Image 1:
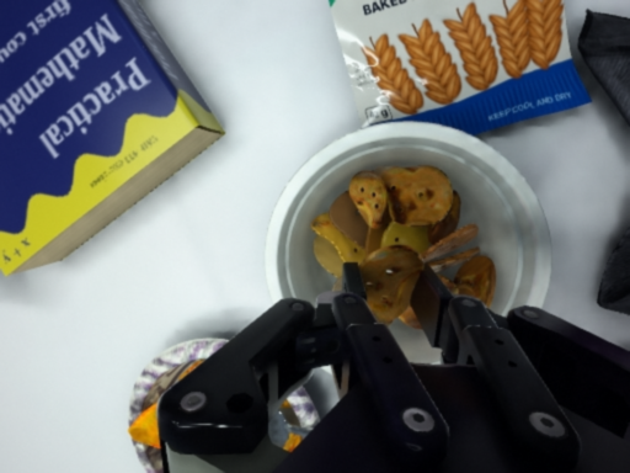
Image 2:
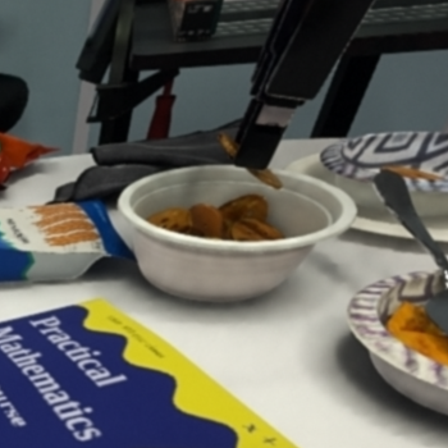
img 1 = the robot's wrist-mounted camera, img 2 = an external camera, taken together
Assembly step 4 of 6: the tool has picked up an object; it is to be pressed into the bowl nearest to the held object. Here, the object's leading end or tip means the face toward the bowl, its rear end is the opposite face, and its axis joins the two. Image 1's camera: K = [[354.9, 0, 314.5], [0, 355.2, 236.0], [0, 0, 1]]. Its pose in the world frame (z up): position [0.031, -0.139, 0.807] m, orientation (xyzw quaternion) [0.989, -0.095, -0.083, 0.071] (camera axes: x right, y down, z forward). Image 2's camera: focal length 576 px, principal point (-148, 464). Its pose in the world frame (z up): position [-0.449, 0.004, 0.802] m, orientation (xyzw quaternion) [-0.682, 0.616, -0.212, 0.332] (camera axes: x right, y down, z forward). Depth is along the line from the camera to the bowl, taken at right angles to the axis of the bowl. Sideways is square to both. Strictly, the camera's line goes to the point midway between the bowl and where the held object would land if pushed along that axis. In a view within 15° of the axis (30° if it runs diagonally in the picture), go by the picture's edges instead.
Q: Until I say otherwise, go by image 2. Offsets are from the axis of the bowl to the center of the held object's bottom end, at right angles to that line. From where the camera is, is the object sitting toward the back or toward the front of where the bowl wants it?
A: front

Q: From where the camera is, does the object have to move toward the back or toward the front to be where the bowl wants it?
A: back

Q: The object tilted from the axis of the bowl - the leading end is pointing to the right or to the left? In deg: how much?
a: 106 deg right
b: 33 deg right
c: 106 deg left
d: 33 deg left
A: d

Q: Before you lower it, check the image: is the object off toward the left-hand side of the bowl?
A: No

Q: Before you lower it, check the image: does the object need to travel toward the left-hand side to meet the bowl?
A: Yes

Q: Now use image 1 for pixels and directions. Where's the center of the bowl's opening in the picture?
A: (399, 267)

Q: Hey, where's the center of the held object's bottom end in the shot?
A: (382, 283)

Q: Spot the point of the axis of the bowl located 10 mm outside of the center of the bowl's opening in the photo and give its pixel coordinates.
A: (400, 271)

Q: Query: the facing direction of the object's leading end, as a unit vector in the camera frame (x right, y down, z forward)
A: [0.13, -0.68, 0.72]

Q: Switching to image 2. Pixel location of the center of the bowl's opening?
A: (230, 200)

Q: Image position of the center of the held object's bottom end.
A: (247, 164)

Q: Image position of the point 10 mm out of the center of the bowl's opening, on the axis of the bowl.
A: (234, 187)

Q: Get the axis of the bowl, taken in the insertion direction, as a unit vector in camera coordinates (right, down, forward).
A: [0.12, 0.71, 0.69]

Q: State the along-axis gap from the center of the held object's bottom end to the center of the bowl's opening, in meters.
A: 0.0286 m

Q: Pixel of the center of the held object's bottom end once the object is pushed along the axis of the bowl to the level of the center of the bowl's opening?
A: (233, 206)

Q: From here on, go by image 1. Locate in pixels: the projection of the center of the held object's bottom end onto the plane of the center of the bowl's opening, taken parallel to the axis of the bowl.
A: (380, 269)

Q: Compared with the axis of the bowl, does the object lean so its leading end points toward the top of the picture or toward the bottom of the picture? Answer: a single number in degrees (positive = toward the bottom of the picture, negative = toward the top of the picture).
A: -34

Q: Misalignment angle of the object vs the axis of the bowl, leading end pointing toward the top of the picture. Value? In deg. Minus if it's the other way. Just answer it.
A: +34
